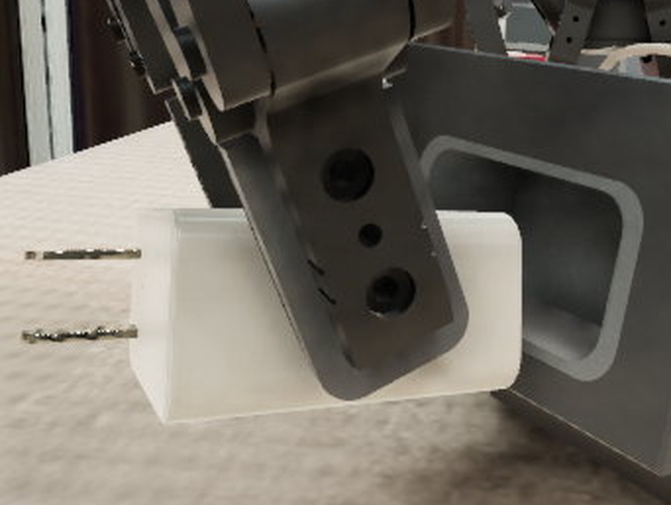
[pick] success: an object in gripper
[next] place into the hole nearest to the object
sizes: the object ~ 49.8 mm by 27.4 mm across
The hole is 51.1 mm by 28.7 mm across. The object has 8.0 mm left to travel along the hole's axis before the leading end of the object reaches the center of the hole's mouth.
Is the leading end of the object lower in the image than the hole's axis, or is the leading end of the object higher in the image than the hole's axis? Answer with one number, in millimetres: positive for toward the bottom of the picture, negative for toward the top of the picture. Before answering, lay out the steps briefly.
Leading end at (453, 288), hole at (504, 244)
Gap along the axis ≈ 8.0 mm
Pushed straight in, it lands at (486, 288)
Its miss has a component of 44.9 px toward the bottom of the picture
Scale that way ≈ 5.52 px/mm
Offset = 44.9 / 5.52 = 8.1 mm
Answer: +8.1
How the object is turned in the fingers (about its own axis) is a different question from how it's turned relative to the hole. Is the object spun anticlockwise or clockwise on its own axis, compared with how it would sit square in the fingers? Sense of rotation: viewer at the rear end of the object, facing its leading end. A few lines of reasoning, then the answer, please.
Across its leading end, its midline runs from (452, 366) to (455, 211)
Square in the fingers, that would run from (446, 362) to (461, 213)
So it's rolled about 11° anticlockwise
Answer: Anticlockwise
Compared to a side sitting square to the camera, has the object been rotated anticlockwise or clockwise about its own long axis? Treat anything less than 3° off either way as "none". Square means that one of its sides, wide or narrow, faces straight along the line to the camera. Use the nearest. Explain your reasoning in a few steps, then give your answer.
Across its leading end, its midline runs from (452, 366) to (455, 211)
Square to the camera, that would run from (456, 367) to (451, 211)
So it's rolled about 6° clockwise
Answer: Clockwise
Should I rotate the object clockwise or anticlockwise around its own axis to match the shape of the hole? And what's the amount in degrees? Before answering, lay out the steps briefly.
Across its leading end, its midline runs from (452, 366) to (455, 211)
Matched to the hole, that would run from (445, 362) to (461, 213)
So it's rolled about 12° anticlockwise
Answer: 12° clockwise
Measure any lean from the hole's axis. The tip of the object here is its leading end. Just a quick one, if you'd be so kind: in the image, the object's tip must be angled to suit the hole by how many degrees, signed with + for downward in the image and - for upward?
+3°
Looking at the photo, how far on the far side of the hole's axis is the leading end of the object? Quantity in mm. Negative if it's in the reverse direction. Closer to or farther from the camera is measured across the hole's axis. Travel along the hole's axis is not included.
+4.5
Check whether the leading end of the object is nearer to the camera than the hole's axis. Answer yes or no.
No
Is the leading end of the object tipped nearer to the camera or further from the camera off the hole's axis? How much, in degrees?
15° nearer
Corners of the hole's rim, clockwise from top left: (435, 143), (630, 198), (591, 372), (407, 280)
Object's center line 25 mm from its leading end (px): (315, 294)
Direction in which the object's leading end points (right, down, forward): [0.88, 0.04, 0.48]
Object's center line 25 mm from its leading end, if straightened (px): (333, 287)
